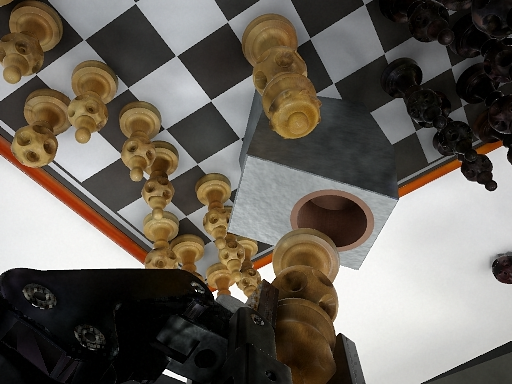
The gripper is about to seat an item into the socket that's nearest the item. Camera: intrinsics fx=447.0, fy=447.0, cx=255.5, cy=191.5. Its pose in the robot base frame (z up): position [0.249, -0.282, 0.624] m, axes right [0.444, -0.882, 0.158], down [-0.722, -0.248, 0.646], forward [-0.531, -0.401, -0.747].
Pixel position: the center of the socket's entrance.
(331, 222)

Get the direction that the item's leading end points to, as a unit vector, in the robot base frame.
[-0.29, -0.47, -0.84]

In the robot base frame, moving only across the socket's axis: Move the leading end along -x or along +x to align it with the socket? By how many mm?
+x, 5 mm

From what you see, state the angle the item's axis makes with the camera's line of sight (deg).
21°

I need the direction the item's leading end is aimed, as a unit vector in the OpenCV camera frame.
[0.15, -0.21, 0.97]

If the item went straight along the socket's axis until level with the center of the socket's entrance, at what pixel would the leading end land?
(311, 219)

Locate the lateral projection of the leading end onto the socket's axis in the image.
(328, 263)

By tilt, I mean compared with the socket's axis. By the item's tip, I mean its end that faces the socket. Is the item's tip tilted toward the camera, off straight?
No.

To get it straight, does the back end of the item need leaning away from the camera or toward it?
Away from the camera

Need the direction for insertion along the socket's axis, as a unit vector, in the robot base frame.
[0.11, -0.32, -0.94]

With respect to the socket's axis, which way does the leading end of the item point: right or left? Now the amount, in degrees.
left, 1°

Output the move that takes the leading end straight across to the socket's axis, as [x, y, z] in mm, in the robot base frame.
[4.6, -10.2, 4.0]

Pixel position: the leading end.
(305, 259)

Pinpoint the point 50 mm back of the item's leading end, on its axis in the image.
(301, 301)
